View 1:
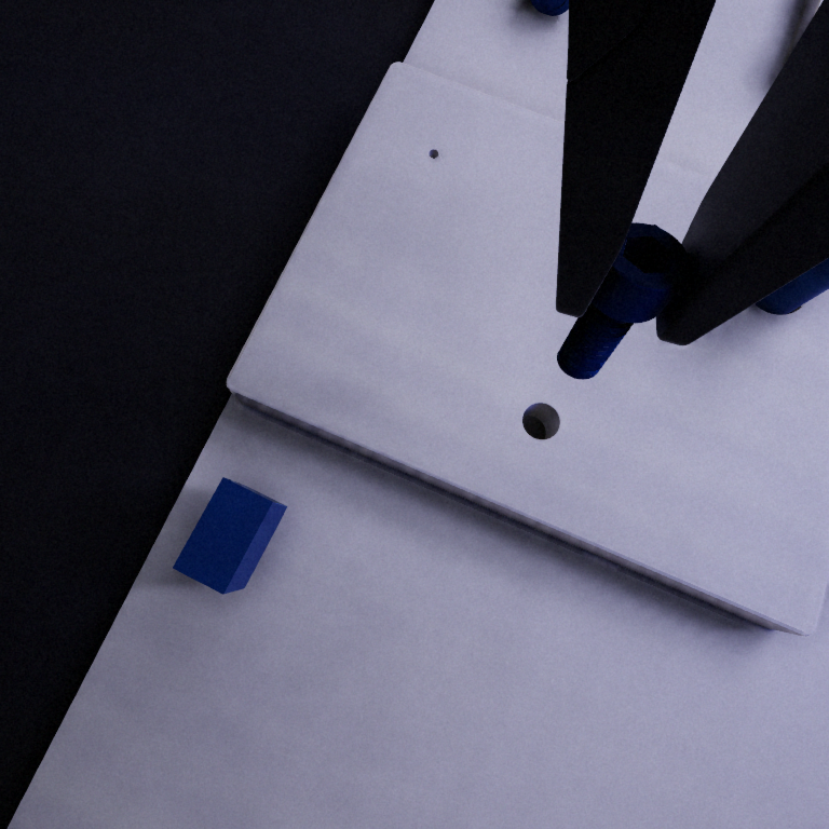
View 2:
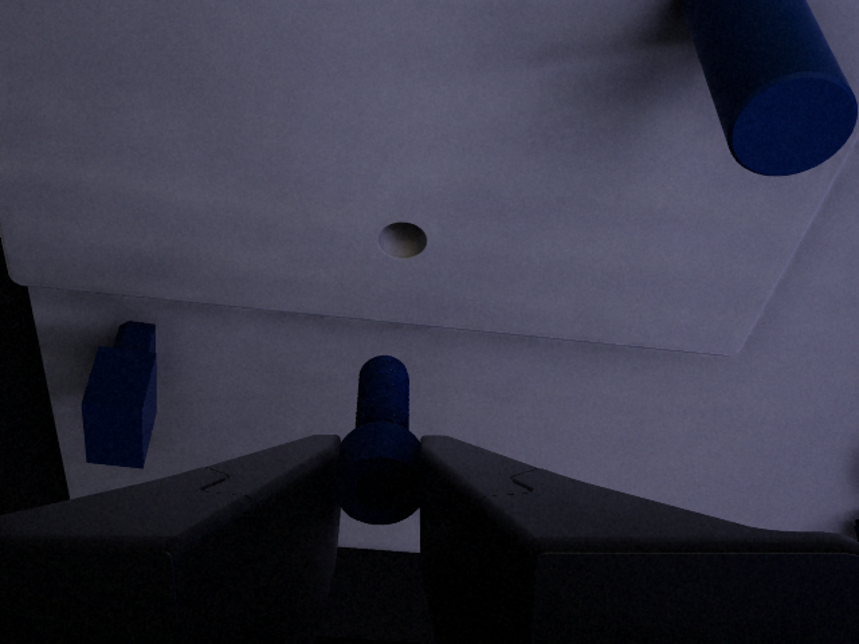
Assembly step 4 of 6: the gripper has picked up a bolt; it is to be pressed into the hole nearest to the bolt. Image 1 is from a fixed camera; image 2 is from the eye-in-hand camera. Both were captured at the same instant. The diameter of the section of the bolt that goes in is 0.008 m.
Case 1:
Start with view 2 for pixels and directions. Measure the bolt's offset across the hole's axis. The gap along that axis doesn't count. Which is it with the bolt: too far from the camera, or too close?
Too close to the camera, 2.8 mm.
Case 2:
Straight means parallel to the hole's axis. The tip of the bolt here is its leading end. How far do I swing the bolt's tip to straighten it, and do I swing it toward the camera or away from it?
15°, toward the camera
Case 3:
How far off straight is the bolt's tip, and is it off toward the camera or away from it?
15°, away from the camera
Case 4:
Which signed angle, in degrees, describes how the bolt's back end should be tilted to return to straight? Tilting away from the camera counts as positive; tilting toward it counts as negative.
+15°
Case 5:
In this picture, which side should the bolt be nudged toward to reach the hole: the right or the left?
It should be nudged toward the right.
